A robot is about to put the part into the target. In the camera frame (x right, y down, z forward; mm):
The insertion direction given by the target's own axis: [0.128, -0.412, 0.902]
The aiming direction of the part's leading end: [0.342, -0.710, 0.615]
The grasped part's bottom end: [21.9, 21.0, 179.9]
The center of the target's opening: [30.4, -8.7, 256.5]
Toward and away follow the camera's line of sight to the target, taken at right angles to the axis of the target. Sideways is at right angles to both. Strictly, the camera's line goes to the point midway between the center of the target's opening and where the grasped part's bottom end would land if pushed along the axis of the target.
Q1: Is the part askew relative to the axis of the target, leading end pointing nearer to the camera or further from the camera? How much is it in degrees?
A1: Nearer, 24°
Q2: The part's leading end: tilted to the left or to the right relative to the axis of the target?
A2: Right
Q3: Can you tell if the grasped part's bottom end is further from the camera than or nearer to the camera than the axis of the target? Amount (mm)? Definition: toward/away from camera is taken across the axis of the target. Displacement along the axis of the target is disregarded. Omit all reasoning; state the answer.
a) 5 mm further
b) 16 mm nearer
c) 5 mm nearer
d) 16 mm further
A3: c
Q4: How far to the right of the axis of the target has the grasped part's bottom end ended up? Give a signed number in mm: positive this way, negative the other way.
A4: 2
